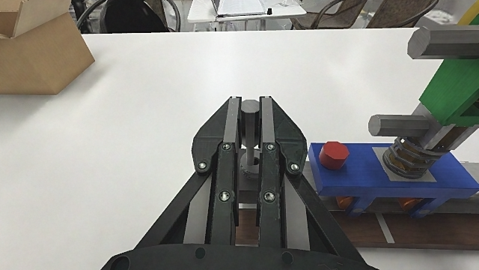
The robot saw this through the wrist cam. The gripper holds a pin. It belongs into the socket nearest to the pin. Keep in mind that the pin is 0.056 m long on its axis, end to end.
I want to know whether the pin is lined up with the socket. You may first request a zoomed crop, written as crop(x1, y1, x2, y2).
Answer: crop(200, 120, 300, 220)
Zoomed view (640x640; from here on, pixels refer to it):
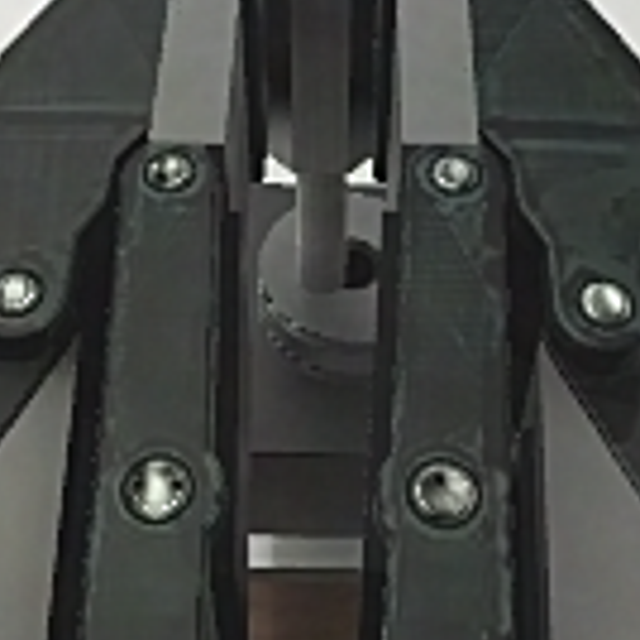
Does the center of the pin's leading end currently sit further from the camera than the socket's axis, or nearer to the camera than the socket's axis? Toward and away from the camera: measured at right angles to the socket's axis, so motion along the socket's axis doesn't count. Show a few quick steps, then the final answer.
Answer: Bottom at [321, 280], socket at [350, 263]
Gap along the axis ≈ 3.5 mm
Pushed straight in, it lands at [320, 297]
Its miss has a component of 34.8 px nearer to the camera
Scale that way ≈ 6.37 px/mm
Offset = 34.8 / 6.37 = 5.5 mm
Final answer: nearer
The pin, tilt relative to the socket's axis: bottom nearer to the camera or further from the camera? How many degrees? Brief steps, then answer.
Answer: Bottom at [321, 280]
30 mm back along its center line: [321, 104]
If it were straight, that would be at [324, 113]
The difference has a component of 8.3 px further from the camera
At about 6.66 px/mm, that's 8.3 / 6.66 = 1.2 mm
Its tail end leans asin(1.2 / 30) = 2° that way, so its bottom points nearer to the camera
Final answer: nearer, 2 degrees
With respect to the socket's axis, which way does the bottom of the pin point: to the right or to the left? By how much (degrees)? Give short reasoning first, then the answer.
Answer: Bottom at [321, 280]
30 mm back along its center line: [321, 104]
If it were straight, that would be at [324, 113]
The difference has a component of 3.7 px to the left
At about 9.18 px/mm, that's 3.7 / 9.18 = 0.4 mm
Its tail end leans asin(0.4 / 30) = 1° that way, so its bottom points to the right
Final answer: right, 1 degree
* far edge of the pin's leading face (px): [322, 261]
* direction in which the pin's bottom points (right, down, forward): [0.03, 0.73, 0.68]
